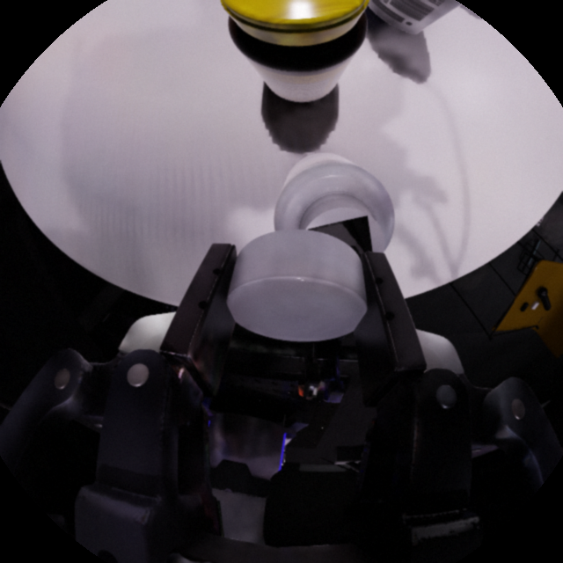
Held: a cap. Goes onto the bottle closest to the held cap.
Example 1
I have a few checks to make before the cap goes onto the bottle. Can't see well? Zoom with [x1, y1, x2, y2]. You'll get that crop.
[170, 160, 420, 410]
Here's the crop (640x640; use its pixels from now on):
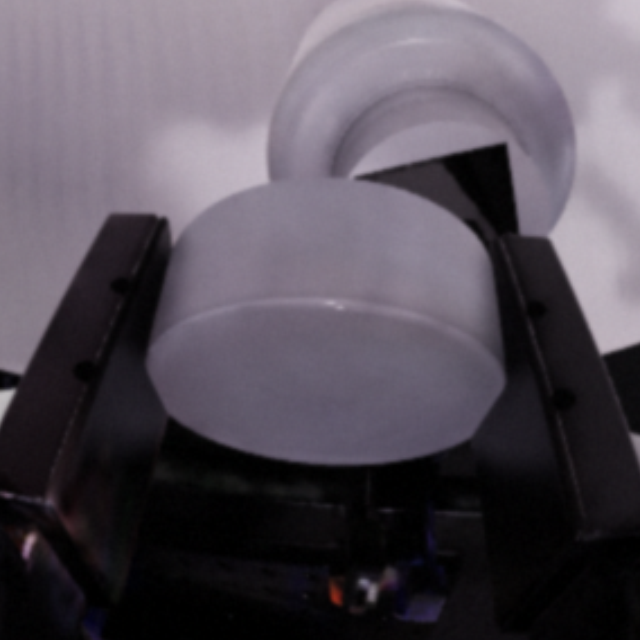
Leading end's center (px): (330, 297)
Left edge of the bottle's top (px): (335, 239)
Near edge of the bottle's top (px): (435, 120)
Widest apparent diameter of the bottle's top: 216 px
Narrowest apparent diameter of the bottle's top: 192 px
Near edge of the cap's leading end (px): (292, 178)
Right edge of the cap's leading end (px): (494, 289)
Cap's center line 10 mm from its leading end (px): (326, 371)
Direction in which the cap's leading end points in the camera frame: [0.09, -0.83, 0.55]
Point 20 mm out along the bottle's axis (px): (468, 311)
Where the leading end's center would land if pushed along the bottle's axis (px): (333, 239)
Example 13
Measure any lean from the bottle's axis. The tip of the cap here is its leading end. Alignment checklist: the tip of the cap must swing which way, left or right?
left
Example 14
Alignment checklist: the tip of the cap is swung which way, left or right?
right
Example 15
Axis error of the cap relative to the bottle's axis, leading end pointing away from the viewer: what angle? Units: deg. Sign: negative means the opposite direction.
-20.0
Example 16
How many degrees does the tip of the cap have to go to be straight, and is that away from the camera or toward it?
20.0°, away from the camera
